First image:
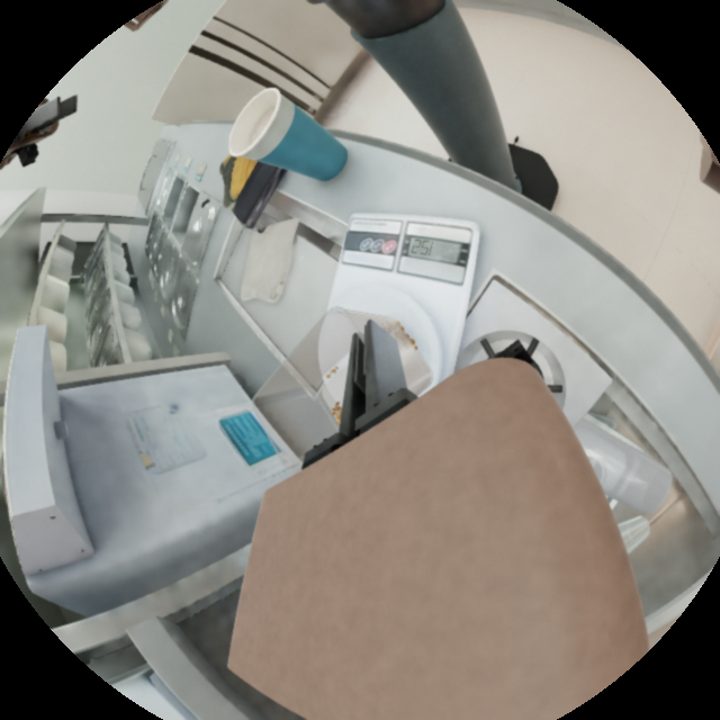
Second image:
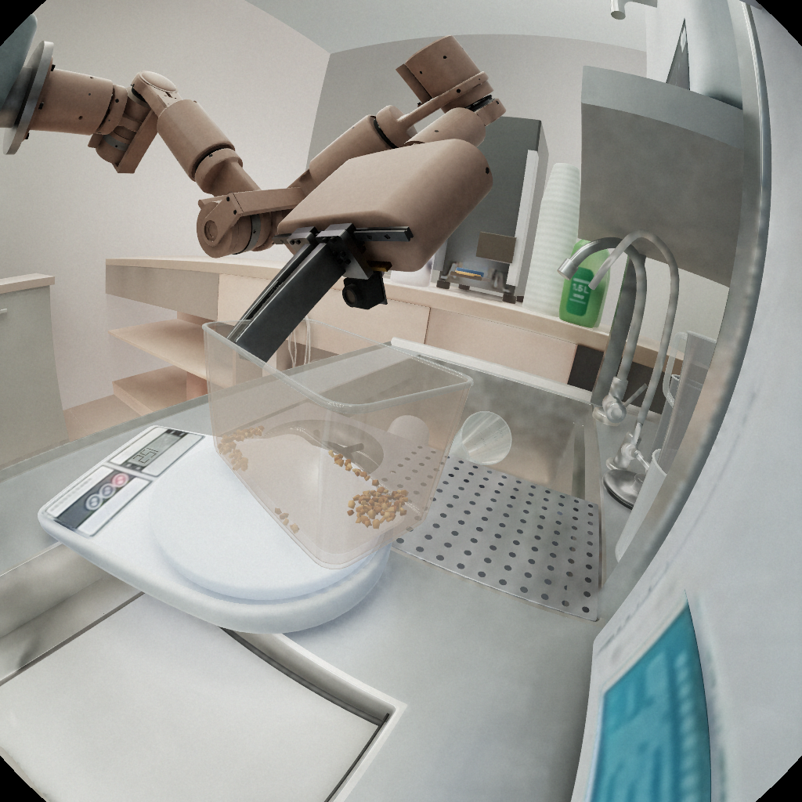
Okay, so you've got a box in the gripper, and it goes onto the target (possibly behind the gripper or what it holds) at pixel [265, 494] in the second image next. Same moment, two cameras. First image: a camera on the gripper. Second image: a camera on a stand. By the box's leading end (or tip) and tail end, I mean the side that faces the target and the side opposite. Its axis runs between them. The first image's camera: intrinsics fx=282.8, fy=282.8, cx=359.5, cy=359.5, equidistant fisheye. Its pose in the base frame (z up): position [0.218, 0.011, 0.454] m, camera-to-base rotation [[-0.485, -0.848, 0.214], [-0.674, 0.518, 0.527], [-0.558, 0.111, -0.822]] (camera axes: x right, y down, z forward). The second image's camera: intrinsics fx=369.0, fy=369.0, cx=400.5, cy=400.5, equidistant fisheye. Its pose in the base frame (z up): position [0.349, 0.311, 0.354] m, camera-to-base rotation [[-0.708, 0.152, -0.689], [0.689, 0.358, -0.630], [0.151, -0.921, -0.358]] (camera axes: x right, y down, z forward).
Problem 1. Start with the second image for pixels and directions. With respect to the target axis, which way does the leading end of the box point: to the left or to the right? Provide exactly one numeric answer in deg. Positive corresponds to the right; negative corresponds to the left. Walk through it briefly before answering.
Leading end at (307, 482)
50 mm back along its center line: (312, 402)
If it were straight, that would be at (311, 402)
The difference has a component of 1.3 px to the right
At about 1.91 px/mm, that's 1.3 / 1.91 = 0.7 mm
Its tail end leans asin(0.7 / 50) = 1° that way, so its leading end points to the left
Answer: -1

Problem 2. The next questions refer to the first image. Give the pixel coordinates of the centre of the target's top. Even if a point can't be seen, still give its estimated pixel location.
(370, 356)

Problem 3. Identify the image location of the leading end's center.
(366, 383)

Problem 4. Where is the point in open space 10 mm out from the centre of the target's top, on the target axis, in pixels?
(365, 357)

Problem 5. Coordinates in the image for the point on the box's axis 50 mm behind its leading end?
(334, 395)

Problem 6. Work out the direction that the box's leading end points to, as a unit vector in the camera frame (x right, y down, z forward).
[0.55, -0.12, 0.83]

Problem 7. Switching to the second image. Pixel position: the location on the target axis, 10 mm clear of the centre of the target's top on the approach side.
(264, 480)

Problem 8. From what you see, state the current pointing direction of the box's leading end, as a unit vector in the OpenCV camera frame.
[-0.16, 0.92, 0.35]

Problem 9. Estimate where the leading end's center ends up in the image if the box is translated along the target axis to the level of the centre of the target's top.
(307, 496)

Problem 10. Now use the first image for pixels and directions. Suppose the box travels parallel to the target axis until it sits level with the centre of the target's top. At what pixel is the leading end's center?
(372, 381)

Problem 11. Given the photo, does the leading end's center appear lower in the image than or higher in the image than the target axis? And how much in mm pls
Lower, 24.7 mm

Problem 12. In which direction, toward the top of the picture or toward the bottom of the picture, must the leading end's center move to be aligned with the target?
Up
